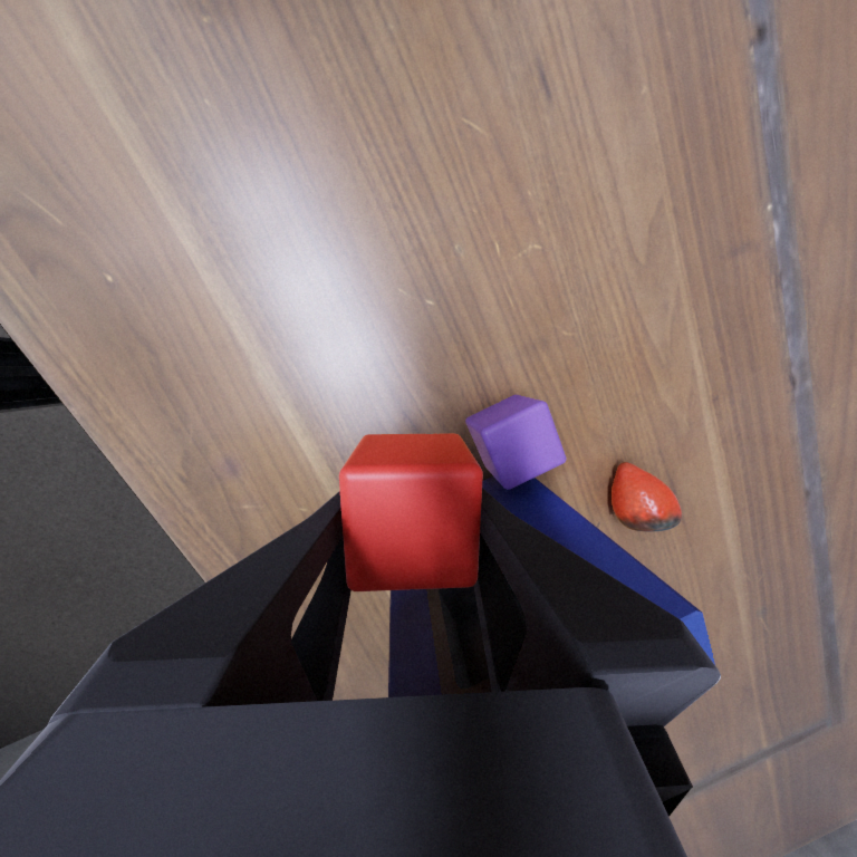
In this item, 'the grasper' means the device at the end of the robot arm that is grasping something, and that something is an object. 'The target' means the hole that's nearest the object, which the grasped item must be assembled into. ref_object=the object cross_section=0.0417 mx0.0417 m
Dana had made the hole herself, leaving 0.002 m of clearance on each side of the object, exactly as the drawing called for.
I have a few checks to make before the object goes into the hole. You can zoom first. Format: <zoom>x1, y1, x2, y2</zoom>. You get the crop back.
<zoom>250, 430, 640, 820</zoom>
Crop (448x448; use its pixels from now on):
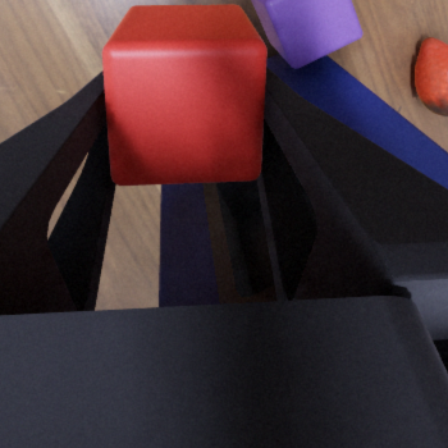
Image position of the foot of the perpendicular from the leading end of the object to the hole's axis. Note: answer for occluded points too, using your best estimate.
(243, 119)
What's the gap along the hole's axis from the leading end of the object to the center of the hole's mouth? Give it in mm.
36.7 mm
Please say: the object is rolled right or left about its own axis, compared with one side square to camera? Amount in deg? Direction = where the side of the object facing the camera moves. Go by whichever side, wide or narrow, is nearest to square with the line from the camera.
0°
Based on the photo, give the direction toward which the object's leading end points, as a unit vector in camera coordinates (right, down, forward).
[0.00, 0.97, 0.23]
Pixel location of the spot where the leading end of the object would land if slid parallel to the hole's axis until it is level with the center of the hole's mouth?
(230, 217)
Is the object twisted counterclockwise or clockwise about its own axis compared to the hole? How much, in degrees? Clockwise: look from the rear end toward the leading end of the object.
4° clockwise
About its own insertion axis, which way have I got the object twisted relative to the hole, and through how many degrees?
Clockwise, through 4 degrees.
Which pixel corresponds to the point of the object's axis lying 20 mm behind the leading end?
(186, 84)
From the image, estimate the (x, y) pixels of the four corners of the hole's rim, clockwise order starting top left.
(215, 180), (313, 132), (383, 231), (238, 301)
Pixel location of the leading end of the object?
(187, 139)
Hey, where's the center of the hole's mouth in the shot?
(283, 200)
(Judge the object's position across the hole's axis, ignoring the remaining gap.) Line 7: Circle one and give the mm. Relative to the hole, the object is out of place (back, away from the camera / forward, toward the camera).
Back, away from the camera, 6.1 mm
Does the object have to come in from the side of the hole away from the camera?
Yes
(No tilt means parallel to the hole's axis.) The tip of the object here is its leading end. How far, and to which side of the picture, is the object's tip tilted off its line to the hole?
24° to the left
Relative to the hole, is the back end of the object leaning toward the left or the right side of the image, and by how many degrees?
Toward the right side, 24 degrees
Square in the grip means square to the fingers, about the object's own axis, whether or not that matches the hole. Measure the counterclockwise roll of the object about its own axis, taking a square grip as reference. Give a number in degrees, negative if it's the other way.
0
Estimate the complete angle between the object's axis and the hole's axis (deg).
25
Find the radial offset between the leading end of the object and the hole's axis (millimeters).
20.2
